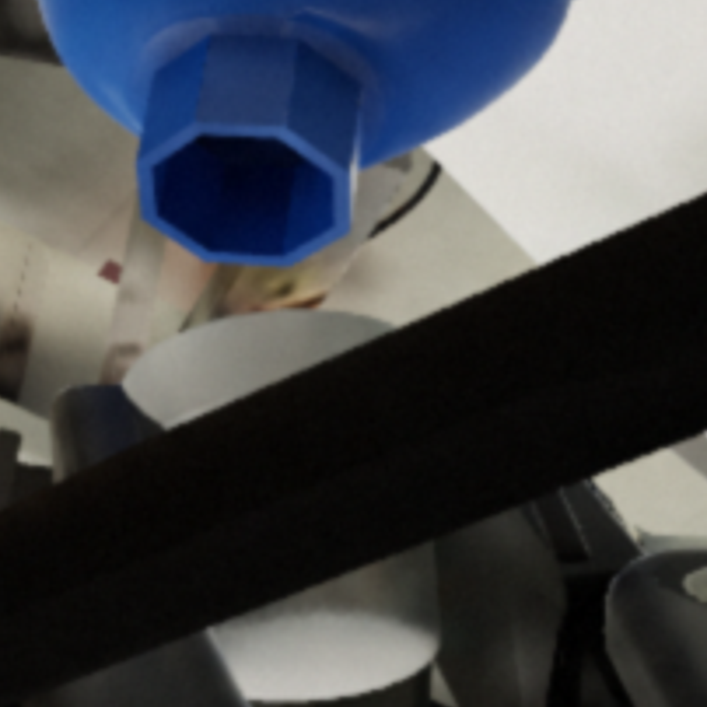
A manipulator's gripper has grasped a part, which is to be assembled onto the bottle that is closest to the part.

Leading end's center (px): (276, 381)
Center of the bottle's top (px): (243, 197)
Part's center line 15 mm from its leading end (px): (299, 555)
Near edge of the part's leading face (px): (296, 302)
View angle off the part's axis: 63°
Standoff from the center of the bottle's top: 22.9 mm
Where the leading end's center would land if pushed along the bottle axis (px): (306, 171)

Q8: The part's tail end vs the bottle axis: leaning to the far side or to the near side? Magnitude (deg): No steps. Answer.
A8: 9° to the far side

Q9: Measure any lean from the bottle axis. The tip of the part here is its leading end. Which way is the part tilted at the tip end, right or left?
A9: Left

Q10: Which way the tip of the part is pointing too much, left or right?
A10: It points too much to the left.

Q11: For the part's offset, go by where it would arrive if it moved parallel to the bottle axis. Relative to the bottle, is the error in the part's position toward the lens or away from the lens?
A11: Toward the lens
